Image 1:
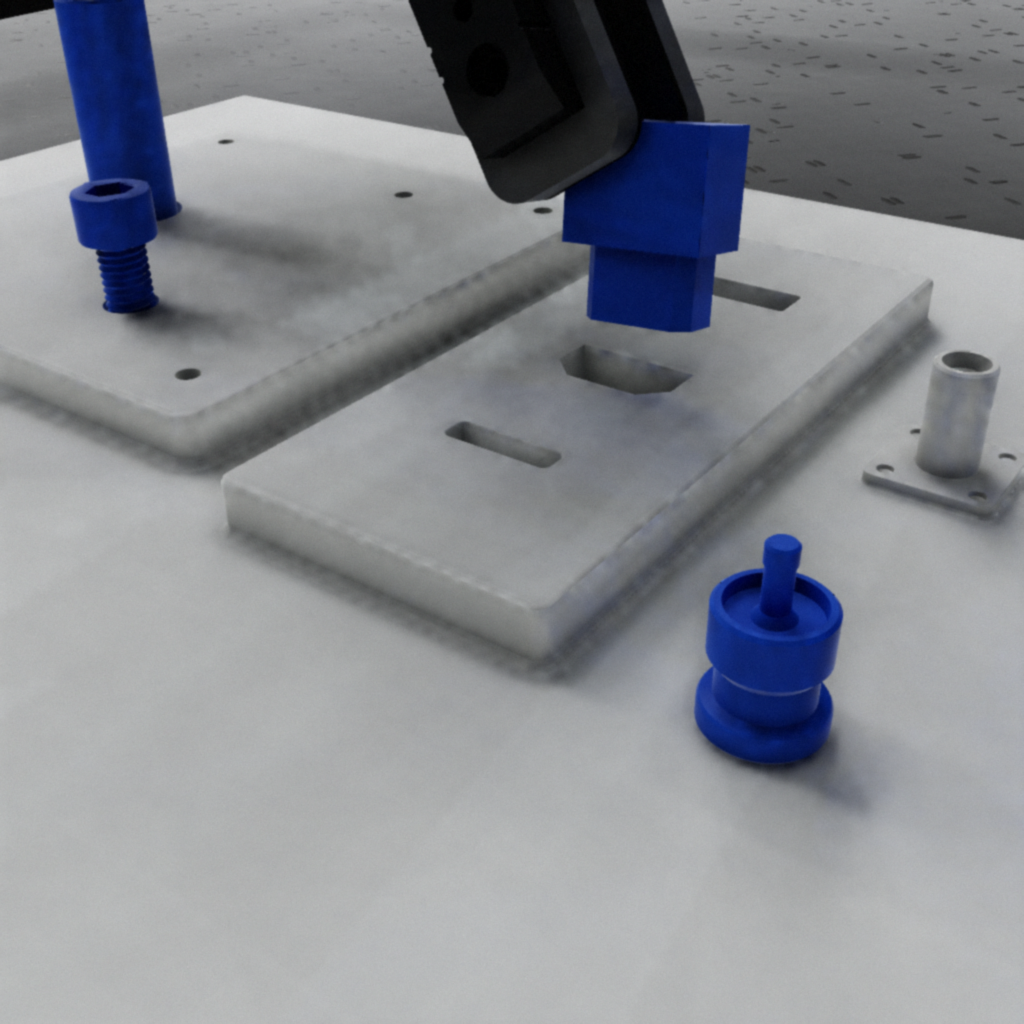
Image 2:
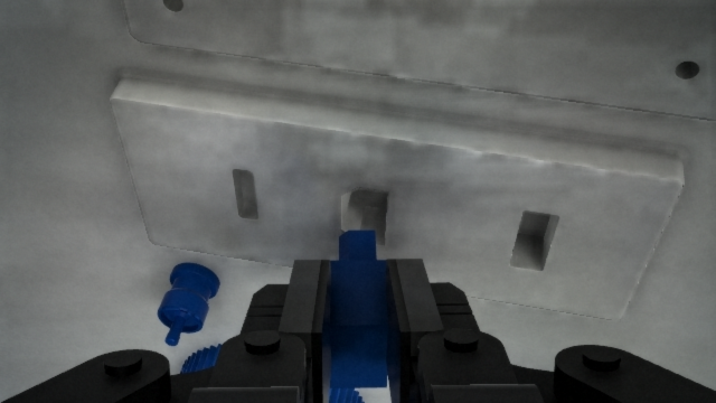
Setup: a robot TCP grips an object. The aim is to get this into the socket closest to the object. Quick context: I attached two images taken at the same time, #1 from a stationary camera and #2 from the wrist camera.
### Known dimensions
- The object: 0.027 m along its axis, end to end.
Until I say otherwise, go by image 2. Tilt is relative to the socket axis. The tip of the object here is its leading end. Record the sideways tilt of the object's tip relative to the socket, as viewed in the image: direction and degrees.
Left, 11°
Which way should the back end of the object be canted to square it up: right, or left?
It should be canted left.
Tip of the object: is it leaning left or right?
Left.
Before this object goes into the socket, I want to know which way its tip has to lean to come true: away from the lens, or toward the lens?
Toward the lens
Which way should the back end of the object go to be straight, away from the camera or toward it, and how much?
Away from the camera, 7 degrees.
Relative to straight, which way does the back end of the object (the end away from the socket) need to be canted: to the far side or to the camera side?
Far side
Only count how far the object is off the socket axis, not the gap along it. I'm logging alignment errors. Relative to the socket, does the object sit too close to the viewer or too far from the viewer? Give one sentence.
It sits too far from the viewer.
